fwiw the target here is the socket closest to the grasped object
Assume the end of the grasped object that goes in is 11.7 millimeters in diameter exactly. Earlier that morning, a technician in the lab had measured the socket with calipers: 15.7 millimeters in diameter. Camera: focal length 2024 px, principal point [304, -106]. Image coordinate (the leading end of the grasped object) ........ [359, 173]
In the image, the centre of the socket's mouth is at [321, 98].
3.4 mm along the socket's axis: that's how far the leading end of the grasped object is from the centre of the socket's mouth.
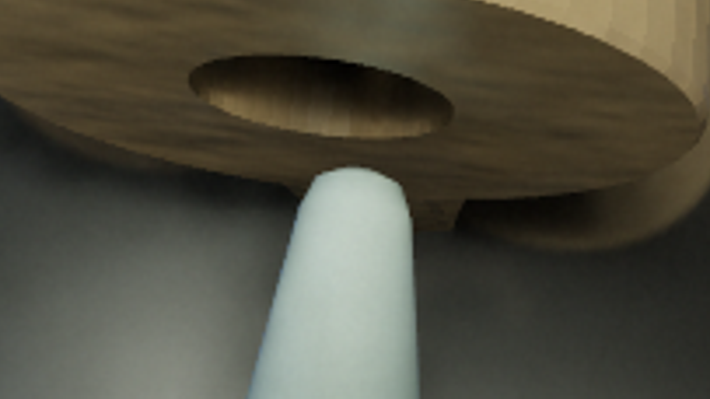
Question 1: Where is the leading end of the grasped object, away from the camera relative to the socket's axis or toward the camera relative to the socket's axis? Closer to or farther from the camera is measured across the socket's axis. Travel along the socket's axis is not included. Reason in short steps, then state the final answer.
Leading end at [359, 173], socket at [321, 98]
Gap along the axis ≈ 3.4 mm
Pushed straight in, it lands at [366, 118]
Its miss has a component of 13.7 px away from the camera
Scale that way ≈ 4.75 px/mm
Offset = 13.7 / 4.75 = 2.9 mm
Answer: away
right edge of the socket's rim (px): [455, 115]
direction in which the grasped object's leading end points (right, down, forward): [0.12, -0.92, 0.38]
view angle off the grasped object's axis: 75°
